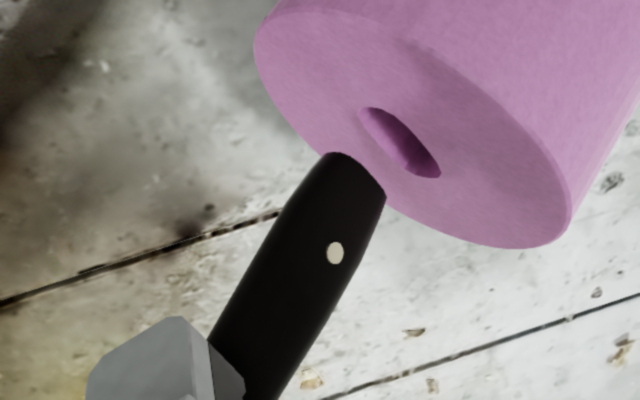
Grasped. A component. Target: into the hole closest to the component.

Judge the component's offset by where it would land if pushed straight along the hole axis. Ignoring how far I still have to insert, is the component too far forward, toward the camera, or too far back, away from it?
It's too far back.

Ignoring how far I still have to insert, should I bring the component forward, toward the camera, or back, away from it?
I should bring it forward.

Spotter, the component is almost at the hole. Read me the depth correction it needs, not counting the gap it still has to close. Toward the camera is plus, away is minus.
+2 mm

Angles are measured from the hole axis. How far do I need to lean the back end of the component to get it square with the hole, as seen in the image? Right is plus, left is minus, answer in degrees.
-2°

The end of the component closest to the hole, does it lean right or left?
It leans left.

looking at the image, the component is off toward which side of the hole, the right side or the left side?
the left side

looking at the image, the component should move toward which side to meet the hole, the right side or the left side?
the right side

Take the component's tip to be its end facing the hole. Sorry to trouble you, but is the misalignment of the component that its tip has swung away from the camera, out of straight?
Yes
